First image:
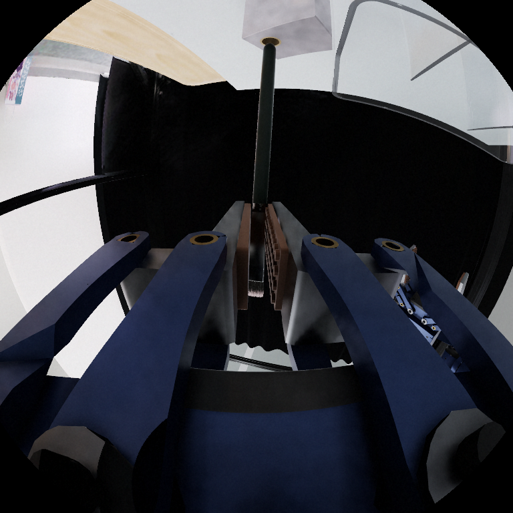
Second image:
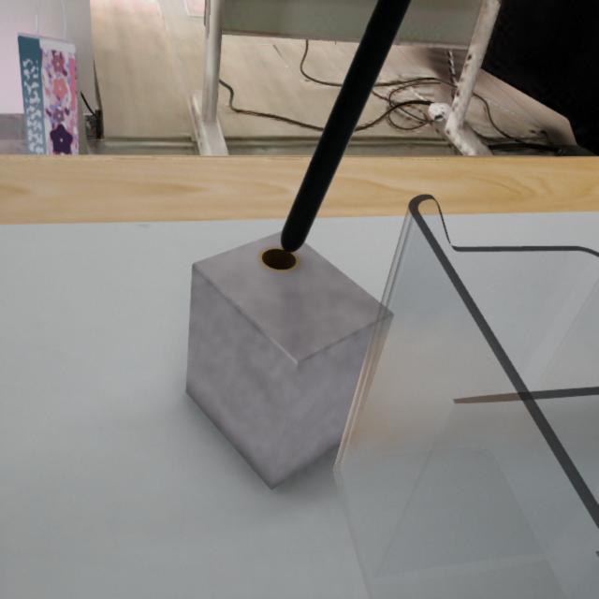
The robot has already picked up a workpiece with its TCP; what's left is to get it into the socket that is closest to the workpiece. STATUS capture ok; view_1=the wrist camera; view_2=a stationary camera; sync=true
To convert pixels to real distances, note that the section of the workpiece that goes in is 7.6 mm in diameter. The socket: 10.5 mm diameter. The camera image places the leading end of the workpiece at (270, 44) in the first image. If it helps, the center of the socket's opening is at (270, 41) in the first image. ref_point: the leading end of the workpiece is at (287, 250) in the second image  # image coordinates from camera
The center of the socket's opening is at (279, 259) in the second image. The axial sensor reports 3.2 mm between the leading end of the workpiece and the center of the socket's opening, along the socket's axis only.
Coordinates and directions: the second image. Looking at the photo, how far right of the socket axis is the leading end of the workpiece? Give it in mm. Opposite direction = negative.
2

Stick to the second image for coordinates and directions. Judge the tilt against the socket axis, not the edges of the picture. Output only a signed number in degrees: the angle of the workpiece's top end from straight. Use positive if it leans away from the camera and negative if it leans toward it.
2.0

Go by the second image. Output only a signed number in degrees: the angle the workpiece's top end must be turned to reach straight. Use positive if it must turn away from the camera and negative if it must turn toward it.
-2.0

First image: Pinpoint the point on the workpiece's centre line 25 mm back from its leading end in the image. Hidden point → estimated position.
(268, 72)

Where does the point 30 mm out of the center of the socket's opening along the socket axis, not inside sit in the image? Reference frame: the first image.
(268, 80)

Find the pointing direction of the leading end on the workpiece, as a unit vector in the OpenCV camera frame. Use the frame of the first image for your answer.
[0.06, -0.97, -0.23]

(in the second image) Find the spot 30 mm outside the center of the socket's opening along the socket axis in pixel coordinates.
(292, 172)

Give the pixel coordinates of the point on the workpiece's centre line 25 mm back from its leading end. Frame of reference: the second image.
(316, 181)

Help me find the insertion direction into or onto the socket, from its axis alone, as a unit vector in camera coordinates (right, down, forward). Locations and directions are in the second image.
[-0.15, 0.75, 0.64]

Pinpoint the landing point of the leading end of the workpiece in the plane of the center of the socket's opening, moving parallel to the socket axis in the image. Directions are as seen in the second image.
(285, 259)

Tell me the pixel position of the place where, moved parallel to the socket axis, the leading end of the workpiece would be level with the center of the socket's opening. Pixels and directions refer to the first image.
(270, 40)

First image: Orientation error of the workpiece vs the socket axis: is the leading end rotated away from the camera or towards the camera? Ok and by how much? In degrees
11.6° away

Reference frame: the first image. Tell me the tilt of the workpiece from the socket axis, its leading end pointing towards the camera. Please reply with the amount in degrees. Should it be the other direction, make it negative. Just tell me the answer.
-11.6

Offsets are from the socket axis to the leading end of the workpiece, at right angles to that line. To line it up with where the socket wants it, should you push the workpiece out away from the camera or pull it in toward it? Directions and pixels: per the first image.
Push out

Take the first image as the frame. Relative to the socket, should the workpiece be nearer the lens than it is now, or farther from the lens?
Farther
